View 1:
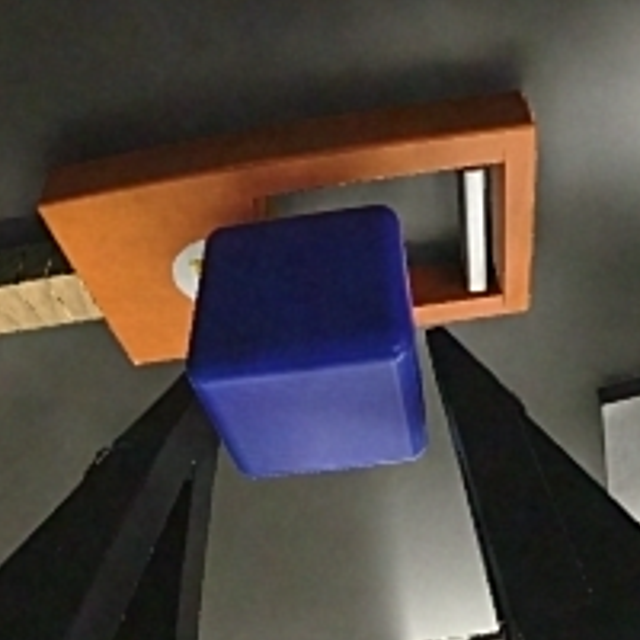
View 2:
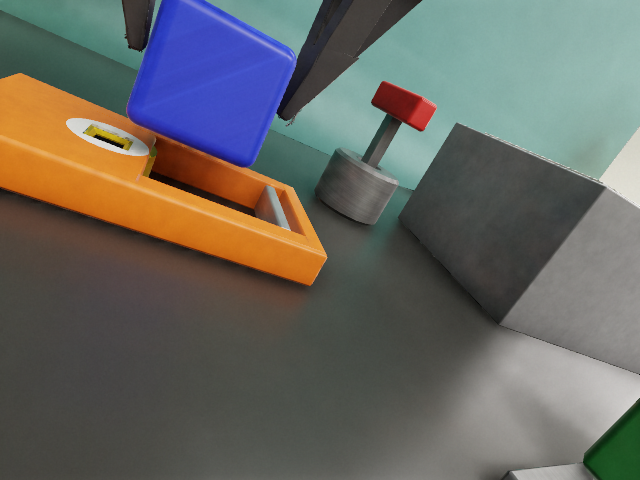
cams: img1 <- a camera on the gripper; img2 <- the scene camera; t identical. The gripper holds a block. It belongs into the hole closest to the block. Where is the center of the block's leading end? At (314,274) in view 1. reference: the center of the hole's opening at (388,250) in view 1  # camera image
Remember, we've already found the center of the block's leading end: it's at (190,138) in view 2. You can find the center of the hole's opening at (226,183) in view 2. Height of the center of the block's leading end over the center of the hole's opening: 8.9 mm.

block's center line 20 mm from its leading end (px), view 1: (314,342)
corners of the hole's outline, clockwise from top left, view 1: (250,199), (504,162), (503,294), (293,323)
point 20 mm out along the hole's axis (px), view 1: (396,316)
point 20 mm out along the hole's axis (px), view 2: (249,133)
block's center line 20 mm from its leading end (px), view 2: (211,83)
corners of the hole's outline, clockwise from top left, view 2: (155,135), (284,189), (305,235), (139,174)
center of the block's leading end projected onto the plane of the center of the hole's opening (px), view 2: (181,160)
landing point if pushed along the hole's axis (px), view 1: (314,246)
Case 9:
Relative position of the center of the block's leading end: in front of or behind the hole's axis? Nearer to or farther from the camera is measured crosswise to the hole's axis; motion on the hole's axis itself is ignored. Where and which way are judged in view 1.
in front
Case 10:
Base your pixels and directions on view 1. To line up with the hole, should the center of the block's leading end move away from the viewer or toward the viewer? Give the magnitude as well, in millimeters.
3.2 mm away
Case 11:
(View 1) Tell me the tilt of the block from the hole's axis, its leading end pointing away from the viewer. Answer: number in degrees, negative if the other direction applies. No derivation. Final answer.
+4
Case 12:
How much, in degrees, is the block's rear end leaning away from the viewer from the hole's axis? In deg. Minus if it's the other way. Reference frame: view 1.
-4
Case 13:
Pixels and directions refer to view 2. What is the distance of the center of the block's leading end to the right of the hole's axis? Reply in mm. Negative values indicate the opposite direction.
-17.3
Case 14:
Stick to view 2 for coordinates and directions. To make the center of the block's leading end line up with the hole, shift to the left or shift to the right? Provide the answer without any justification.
right
